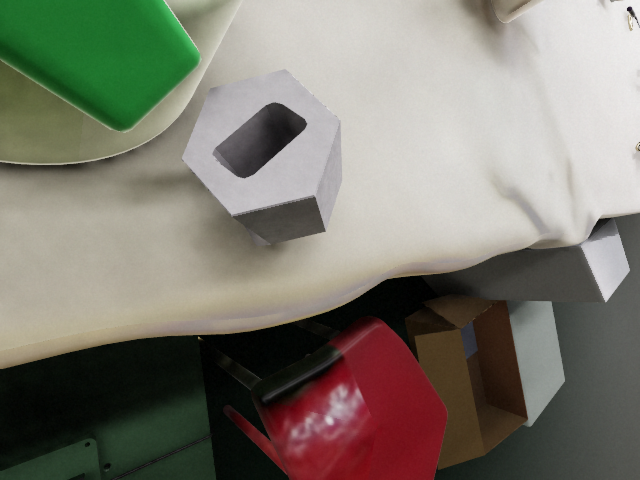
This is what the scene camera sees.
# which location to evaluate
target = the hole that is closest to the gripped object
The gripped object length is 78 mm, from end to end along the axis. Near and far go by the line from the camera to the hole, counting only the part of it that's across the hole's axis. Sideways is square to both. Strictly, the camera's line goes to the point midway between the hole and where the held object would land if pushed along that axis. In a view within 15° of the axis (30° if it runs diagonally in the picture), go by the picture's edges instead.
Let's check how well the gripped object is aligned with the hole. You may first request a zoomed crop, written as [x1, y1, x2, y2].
[0, 0, 340, 340]
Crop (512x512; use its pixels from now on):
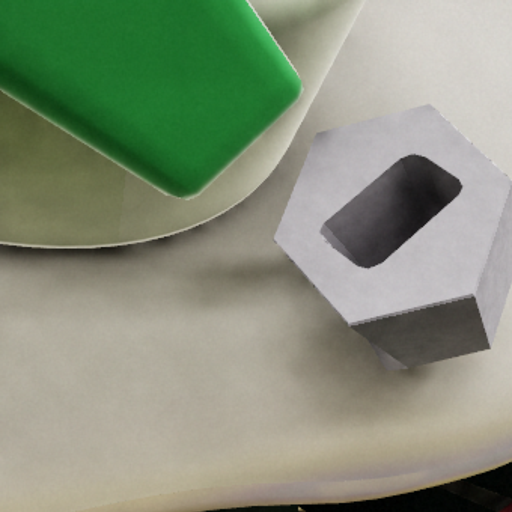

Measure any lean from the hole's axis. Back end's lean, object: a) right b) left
b

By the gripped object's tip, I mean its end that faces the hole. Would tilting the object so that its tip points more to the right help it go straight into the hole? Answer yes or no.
no

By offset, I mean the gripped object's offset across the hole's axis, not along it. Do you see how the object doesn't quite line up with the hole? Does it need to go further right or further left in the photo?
It needs to go further right.

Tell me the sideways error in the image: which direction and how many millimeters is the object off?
Left, 13.0 mm
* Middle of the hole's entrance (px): (390, 209)
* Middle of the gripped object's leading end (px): (226, 132)
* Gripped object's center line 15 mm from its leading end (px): (115, 30)
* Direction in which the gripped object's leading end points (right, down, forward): [0.15, 0.15, 0.98]
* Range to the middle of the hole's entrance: 9.1 cm
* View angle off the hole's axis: 32°
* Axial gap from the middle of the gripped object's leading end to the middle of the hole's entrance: 28.0 mm
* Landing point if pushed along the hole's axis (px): (320, 233)
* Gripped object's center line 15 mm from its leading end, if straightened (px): (125, 25)
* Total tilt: 4°
